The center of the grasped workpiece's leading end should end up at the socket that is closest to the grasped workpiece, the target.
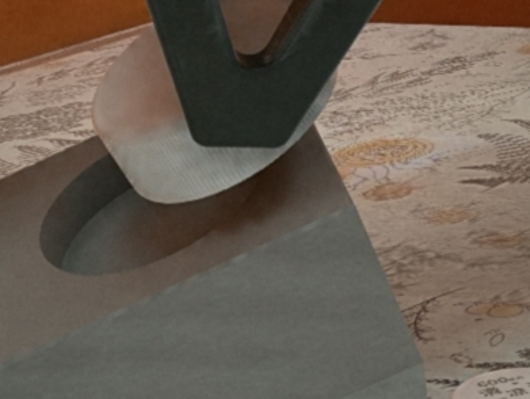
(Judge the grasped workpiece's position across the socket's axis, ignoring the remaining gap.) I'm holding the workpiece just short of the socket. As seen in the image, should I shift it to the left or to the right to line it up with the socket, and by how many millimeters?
To the left, 17.9 mm
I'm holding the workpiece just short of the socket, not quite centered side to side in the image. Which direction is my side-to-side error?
Rightward.
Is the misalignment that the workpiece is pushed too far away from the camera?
No
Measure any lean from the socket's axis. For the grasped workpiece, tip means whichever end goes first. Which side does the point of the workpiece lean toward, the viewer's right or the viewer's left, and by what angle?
The viewer's right, 8°
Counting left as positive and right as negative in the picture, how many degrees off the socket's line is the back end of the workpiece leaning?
8°
